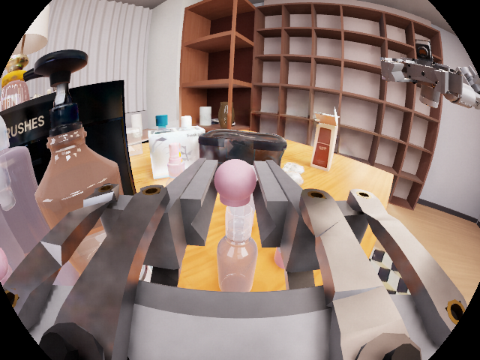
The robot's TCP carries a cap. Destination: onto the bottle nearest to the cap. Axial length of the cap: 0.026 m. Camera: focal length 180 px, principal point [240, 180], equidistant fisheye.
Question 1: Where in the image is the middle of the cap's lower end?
[234, 199]

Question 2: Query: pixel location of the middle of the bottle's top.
[239, 208]

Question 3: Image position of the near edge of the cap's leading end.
[234, 207]

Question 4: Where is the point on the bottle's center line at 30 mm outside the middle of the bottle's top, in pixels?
[241, 164]

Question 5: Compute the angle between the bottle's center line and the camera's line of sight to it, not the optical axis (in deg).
56.1°

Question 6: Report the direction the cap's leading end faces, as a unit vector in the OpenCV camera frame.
[-0.03, 0.92, 0.40]

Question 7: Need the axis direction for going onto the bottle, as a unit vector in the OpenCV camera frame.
[-0.04, 0.91, 0.42]

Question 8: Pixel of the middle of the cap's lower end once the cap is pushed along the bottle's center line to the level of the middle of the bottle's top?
[234, 207]

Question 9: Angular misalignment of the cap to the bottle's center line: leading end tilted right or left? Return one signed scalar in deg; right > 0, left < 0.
0.6

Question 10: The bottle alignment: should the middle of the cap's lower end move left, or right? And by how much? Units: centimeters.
right, 0.32 cm

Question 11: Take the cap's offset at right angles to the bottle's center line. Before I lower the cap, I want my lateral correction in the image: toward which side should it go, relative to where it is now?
The right.
